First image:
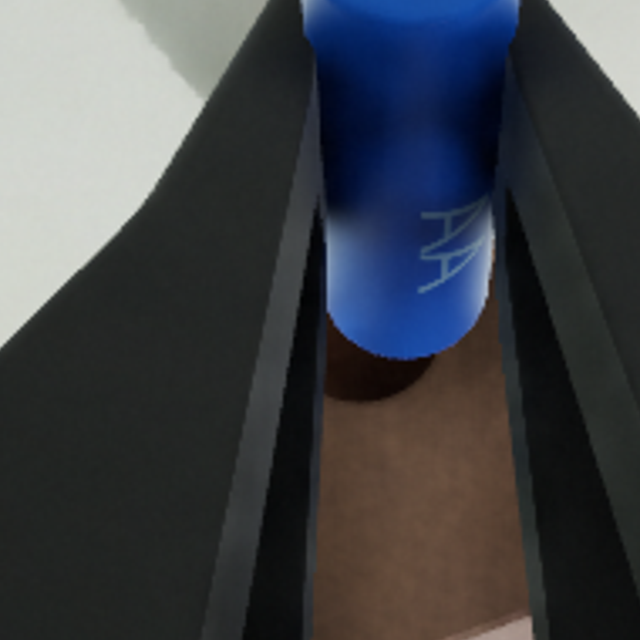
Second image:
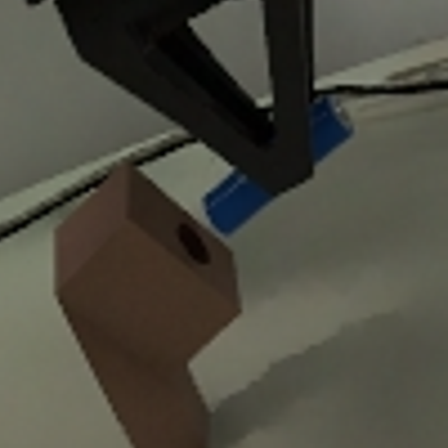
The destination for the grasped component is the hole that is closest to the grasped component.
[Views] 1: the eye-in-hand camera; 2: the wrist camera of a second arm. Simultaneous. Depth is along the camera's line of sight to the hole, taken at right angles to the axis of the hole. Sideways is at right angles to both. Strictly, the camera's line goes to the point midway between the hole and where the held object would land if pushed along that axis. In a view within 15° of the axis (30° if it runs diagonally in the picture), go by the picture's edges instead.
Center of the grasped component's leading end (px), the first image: [405, 287]
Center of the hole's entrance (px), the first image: [361, 324]
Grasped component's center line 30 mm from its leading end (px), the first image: [409, 96]
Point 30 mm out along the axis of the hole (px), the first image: [355, 168]
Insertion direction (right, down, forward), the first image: [-0.06, 0.57, 0.82]
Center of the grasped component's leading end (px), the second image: [215, 217]
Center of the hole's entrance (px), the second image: [193, 243]
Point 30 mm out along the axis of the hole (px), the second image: [263, 179]
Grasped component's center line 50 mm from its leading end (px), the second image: [343, 112]
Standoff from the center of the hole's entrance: 12 mm
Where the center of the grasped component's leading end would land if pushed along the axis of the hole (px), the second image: [187, 244]
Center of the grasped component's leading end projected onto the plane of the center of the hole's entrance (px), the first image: [404, 344]
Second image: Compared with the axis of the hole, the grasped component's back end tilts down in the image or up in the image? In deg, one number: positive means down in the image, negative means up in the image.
1.8
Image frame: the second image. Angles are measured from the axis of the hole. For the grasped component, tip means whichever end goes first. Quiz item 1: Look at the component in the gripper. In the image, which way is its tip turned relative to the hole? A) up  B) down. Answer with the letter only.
A
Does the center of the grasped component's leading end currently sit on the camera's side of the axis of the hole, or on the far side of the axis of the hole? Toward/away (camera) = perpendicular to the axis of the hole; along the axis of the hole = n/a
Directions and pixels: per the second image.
Camera's side
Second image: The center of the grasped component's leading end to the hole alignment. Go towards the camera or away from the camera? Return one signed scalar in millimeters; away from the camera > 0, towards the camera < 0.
4
